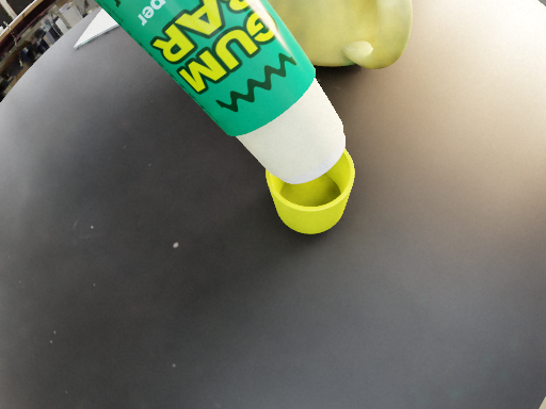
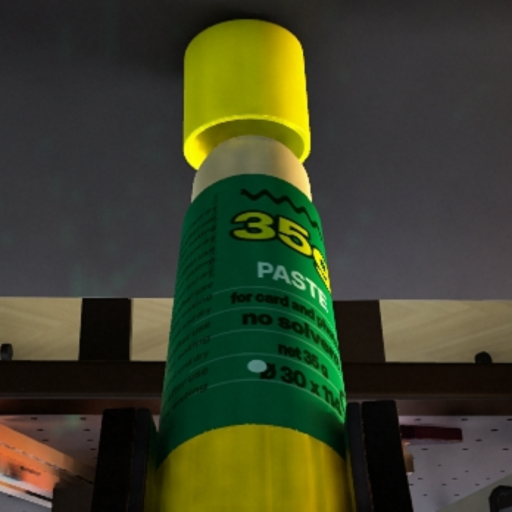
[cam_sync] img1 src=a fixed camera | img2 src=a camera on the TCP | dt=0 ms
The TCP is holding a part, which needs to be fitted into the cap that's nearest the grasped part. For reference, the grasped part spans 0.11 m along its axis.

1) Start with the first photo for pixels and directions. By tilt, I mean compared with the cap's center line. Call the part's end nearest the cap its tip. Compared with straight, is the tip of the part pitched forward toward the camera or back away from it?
The tip is pitched forward toward the camera.
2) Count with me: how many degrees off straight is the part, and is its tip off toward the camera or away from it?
16 degrees, toward the camera.
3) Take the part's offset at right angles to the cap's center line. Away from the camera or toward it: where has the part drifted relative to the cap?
Away from it
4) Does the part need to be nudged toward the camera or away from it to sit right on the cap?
Toward it
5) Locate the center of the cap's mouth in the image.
(310, 169)
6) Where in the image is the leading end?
(310, 153)
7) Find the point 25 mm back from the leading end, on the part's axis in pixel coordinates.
(264, 93)
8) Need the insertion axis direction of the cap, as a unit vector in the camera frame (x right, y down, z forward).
[0.13, 0.38, 0.92]
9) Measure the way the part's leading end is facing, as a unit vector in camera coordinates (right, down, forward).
[0.56, 0.55, 0.62]
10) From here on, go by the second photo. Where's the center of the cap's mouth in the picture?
(247, 150)
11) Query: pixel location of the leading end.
(250, 181)
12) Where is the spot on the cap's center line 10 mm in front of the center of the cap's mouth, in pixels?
(248, 186)
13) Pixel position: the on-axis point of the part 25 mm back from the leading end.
(251, 238)
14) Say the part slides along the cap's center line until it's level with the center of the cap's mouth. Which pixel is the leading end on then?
(249, 149)
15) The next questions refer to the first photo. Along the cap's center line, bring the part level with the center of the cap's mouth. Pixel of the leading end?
(310, 167)
